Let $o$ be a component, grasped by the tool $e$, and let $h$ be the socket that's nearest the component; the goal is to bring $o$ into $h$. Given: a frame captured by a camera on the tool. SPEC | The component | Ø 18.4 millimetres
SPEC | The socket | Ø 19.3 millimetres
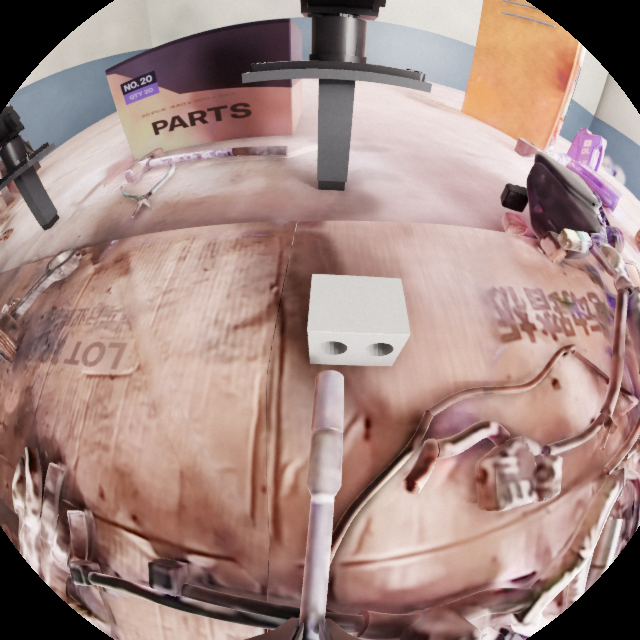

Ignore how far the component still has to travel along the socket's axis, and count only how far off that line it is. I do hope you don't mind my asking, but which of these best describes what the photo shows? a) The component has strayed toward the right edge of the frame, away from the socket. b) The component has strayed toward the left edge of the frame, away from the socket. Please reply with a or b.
b

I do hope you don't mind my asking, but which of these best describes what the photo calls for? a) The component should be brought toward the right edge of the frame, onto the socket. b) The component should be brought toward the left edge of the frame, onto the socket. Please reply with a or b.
a

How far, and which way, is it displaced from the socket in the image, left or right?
1 mm left

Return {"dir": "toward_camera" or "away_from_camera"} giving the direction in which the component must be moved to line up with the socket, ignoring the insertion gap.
{"dir": "toward_camera"}

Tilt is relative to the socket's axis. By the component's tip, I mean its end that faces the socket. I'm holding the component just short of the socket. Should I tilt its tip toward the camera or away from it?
Toward the camera.

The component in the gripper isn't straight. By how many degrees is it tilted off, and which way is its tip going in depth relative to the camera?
11°, tip away from the camera
